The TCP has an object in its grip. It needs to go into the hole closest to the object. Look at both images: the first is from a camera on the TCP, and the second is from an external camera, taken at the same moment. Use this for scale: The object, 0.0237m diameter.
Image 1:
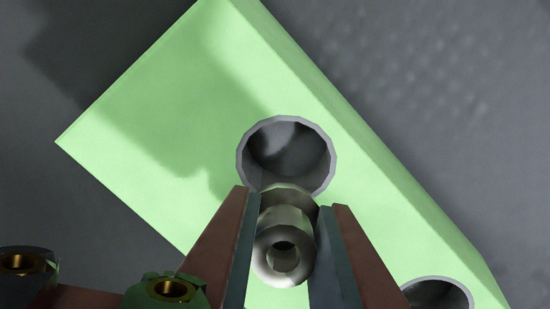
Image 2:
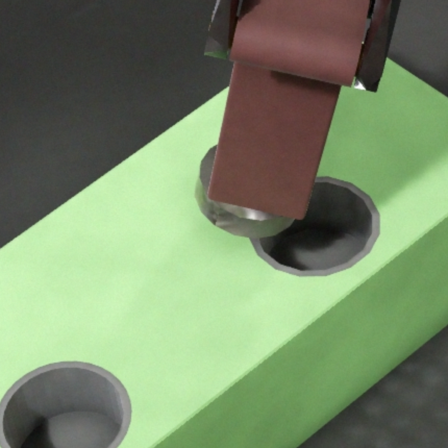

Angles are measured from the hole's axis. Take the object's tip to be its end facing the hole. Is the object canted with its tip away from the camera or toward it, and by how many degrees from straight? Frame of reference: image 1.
Tip away from the camera, 16°

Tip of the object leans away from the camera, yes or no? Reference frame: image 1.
Yes

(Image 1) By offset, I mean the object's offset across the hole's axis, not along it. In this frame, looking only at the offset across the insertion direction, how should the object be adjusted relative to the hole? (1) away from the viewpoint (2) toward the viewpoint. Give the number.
2
